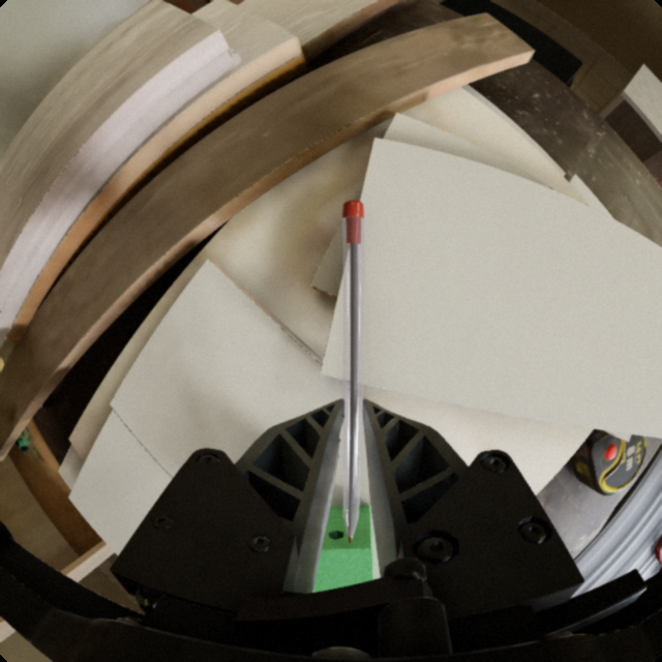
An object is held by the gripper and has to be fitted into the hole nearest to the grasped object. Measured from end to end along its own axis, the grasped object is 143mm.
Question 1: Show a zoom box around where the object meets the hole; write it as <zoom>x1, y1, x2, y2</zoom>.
<zoom>290, 460, 400, 570</zoom>
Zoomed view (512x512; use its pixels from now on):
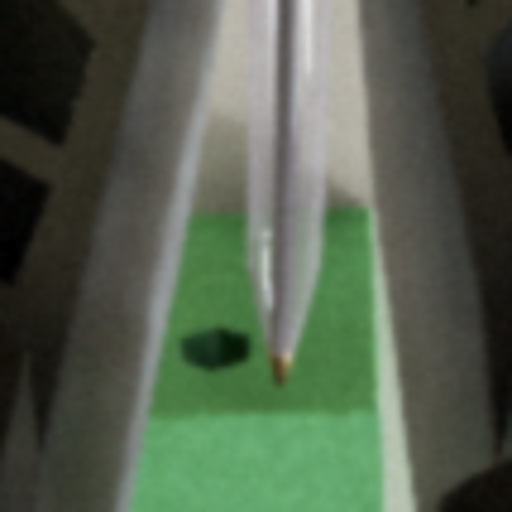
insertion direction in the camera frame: [0.08, 1.00, -0.02]
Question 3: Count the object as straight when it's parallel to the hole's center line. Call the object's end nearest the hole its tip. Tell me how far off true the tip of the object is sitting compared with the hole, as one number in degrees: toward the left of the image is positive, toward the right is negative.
4°
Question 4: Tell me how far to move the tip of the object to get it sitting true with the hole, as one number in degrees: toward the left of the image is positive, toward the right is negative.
-4°
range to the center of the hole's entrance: 16.7 cm
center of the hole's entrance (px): (214, 348)
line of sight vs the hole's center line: 55°
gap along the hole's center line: 0.6 mm
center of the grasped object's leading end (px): (279, 385)
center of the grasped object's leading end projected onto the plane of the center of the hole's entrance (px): (280, 390)
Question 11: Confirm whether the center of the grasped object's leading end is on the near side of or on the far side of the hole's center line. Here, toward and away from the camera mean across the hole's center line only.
near side
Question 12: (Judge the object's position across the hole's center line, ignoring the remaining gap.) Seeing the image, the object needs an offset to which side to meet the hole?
The left
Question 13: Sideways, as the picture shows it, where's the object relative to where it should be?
Too far right
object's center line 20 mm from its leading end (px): (284, 251)
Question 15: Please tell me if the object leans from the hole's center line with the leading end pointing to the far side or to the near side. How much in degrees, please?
12° to the far side
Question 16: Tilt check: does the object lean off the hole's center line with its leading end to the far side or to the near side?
far side
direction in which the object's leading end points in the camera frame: [0.01, 0.98, 0.19]
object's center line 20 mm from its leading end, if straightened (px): (267, 225)
